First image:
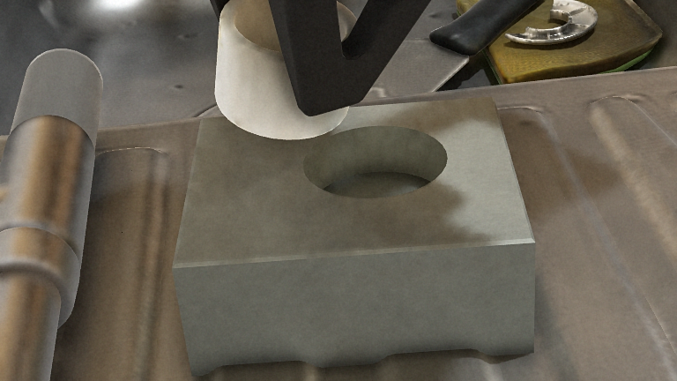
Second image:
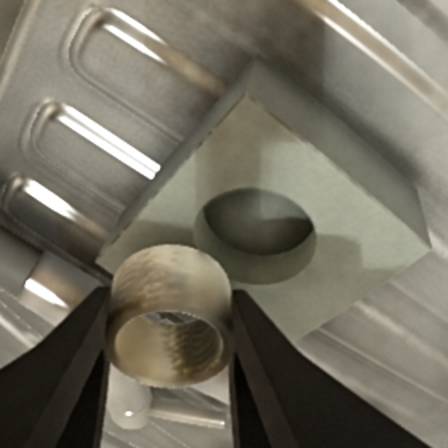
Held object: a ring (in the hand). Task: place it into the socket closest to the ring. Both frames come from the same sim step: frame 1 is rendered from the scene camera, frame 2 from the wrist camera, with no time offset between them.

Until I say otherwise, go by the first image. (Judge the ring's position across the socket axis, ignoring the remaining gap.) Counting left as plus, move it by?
-19.0 mm

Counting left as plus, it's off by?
19.0 mm

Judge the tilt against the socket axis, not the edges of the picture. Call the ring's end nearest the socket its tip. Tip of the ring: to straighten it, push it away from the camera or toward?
Toward

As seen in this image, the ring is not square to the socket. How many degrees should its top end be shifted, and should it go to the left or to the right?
11 degrees, to the left

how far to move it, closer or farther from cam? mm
closer, 9.8 mm
